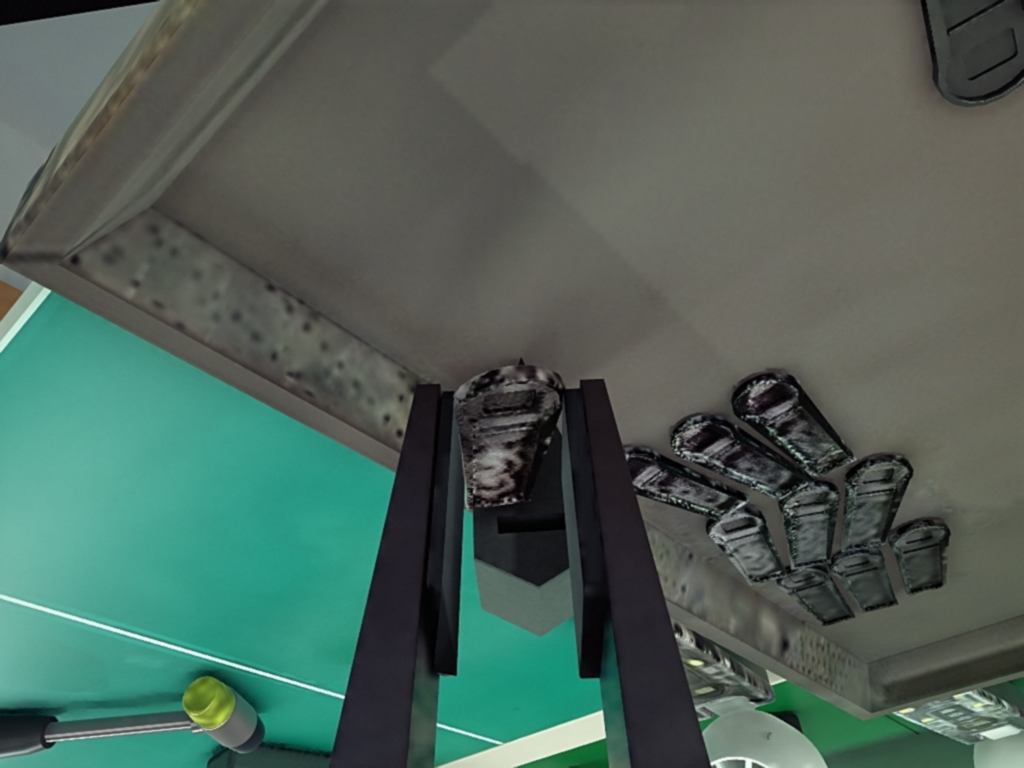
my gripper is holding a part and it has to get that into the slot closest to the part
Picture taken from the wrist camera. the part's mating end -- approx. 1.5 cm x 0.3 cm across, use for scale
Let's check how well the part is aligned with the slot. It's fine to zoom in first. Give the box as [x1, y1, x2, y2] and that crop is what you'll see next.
[340, 300, 620, 580]
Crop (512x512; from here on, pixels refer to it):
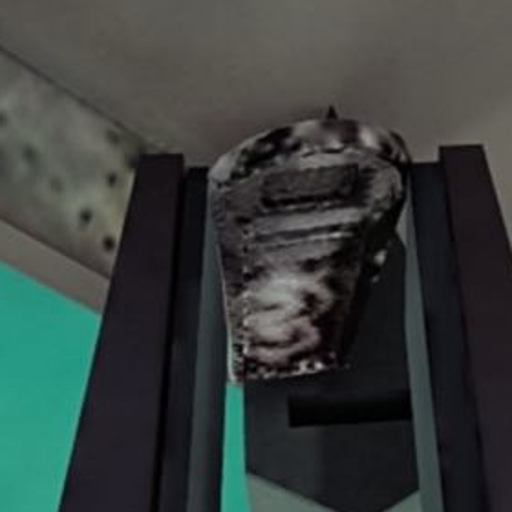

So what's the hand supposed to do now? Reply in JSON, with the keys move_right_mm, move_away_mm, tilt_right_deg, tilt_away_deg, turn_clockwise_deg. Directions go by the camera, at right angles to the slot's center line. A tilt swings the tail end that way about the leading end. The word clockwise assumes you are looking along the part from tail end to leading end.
{"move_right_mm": 7.7, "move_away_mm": -5.3, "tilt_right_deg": -5, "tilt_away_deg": 12, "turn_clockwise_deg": 8}

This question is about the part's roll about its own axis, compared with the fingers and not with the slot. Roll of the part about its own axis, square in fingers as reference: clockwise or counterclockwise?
counterclockwise
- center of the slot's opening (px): [355, 407]
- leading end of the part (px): [288, 365]
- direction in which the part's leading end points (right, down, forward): [-0.06, 0.50, 0.87]
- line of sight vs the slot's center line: 31 degrees
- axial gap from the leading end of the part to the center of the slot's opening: 2 mm
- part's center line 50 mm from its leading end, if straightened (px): [260, 76]
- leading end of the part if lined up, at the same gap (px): [354, 398]
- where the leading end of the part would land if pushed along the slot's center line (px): [289, 374]
